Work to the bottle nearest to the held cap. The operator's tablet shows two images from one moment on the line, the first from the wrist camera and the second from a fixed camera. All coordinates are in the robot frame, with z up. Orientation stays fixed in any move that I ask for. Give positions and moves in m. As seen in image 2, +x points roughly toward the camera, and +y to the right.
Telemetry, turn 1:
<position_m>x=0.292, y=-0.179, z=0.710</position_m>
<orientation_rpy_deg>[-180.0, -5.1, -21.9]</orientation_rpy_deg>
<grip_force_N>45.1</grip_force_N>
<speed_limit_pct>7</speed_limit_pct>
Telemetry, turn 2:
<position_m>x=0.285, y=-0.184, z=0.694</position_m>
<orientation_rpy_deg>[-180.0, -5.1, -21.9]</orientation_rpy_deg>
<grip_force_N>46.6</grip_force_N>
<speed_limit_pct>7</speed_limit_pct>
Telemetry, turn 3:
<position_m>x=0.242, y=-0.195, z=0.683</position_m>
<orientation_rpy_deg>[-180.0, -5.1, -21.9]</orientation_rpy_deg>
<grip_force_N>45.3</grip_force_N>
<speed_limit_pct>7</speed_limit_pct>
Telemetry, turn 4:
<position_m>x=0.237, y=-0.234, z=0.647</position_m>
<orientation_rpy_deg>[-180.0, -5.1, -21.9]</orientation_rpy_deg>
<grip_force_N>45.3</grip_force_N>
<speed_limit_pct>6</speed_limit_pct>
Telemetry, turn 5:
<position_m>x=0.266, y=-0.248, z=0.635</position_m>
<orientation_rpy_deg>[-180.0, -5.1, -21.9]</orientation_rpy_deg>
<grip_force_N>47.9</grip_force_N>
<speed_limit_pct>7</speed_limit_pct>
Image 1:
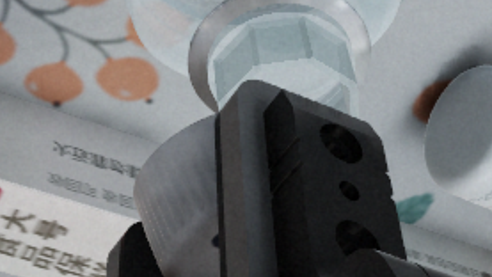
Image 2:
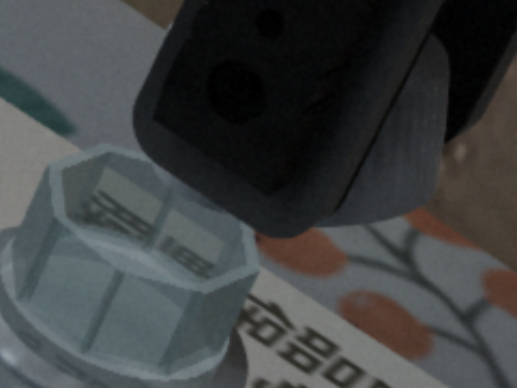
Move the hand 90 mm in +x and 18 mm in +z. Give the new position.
x=0.356, y=-0.248, z=0.653

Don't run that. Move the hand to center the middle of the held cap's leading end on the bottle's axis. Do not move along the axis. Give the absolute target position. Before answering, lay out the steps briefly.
Now at x=0.266, y=-0.248, z=0.635
Move by x=0.003, y=-0.012, z=0.000
x: 0.266 + 0.003 = 0.269
y: -0.248 - 0.012 = -0.260
z: 0.635 + 0.000 = 0.635
Final answer: x=0.269, y=-0.260, z=0.635

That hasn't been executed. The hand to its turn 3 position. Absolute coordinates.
x=0.242, y=-0.195, z=0.683
